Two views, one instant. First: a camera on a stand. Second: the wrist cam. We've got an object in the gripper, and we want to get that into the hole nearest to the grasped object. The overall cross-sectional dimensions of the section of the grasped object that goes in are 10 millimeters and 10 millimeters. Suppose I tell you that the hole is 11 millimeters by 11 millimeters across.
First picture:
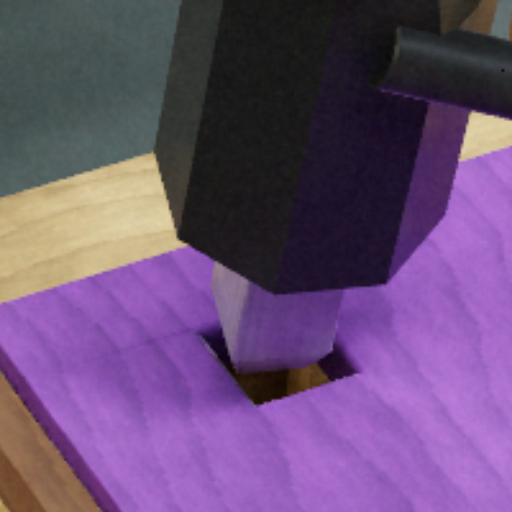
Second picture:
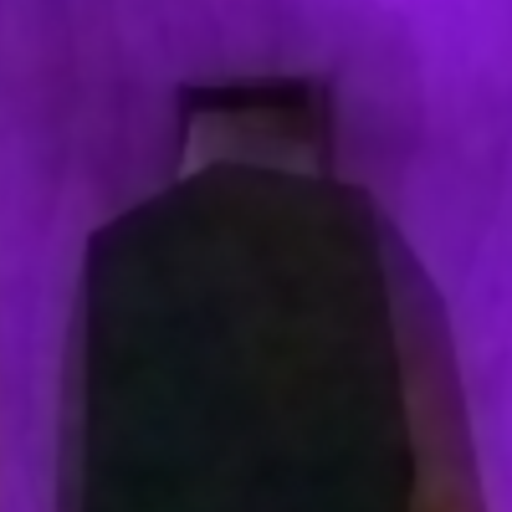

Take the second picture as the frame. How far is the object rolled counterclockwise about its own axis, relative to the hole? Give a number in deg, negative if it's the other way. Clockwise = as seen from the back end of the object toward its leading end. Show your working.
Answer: Across its leading end, its midline runs from [188, 154] to [287, 173]
Matched to the hole, that would run from [187, 166] to [289, 162]
So it's rolled about 14° clockwise
=> -14

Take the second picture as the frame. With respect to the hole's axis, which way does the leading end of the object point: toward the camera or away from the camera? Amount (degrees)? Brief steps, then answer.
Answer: Leading end at [238, 164]
30 mm back along its center line: [255, 372]
If it were straight, that would be at [252, 298]
The difference has a component of 77.5 px away from the camera
At about 13.36 px/mm, that's 77.5 / 13.36 = 5.8 mm
Its back end leans asin(5.8 / 30) = 11° that way, so its leading end points toward the camera
=> toward, 11 degrees
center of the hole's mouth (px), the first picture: [278, 349]
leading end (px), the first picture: [265, 343]
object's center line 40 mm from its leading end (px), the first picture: [322, 74]
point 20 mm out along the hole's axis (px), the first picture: [288, 192]
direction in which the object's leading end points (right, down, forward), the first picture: [-0.11, 0.63, 0.77]
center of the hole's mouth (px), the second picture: [258, 155]
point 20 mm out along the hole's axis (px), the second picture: [269, 238]
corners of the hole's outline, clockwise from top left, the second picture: [183, 86], [330, 81], [332, 221], [188, 226]
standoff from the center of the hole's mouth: 1.6 mm
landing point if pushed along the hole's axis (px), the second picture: [237, 158]
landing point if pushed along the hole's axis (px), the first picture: [264, 355]
